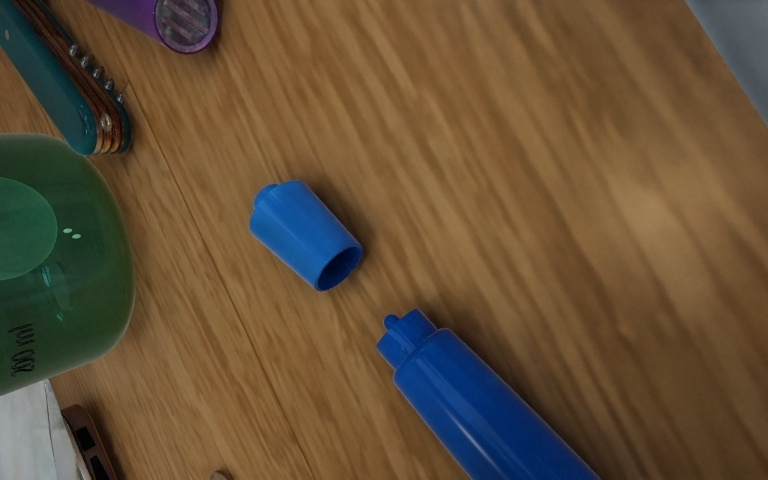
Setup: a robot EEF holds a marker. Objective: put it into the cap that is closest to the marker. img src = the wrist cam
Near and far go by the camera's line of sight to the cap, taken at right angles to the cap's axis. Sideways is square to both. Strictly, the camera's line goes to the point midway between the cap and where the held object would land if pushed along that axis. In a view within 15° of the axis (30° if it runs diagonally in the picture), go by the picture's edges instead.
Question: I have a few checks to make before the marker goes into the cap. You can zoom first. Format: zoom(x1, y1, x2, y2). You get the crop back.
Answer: zoom(240, 180, 520, 460)
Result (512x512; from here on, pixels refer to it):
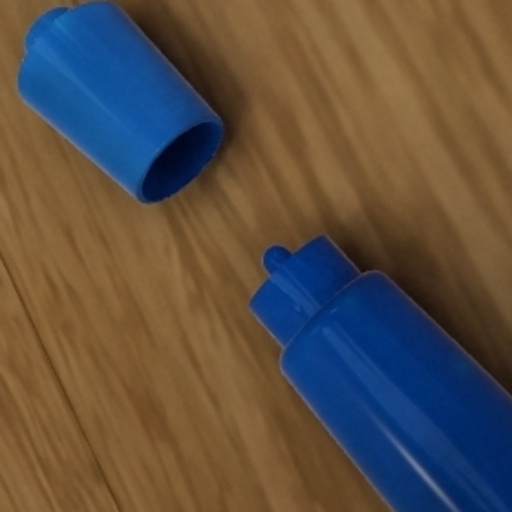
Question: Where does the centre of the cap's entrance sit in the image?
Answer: (182, 161)
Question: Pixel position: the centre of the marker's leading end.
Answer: (267, 249)
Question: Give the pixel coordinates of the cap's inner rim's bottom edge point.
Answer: (144, 199)
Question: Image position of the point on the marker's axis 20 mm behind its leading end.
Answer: (387, 381)
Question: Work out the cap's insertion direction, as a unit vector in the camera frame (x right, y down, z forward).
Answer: [-0.69, -0.62, 0.37]
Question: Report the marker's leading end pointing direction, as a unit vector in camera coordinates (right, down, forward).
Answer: [-0.66, -0.67, 0.33]
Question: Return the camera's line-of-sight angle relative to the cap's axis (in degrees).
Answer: 67
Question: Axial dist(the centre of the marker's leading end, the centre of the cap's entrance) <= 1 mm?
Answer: No
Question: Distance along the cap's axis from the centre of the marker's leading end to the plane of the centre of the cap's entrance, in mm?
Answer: 15.5 mm
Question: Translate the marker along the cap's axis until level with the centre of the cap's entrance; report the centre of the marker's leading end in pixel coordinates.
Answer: (180, 163)
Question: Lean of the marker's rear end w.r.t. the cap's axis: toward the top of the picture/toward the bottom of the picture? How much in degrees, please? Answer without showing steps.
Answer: 3 degrees down
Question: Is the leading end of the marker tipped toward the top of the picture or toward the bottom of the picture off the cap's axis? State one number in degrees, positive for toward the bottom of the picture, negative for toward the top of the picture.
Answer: -3
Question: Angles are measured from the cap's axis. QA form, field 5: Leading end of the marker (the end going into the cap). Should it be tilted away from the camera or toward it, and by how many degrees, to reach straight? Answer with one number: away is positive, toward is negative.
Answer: 2°
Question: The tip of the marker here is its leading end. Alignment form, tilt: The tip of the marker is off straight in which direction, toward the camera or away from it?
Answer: The tip is off straight by 2° toward the camera.
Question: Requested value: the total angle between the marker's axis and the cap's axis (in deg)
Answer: 4
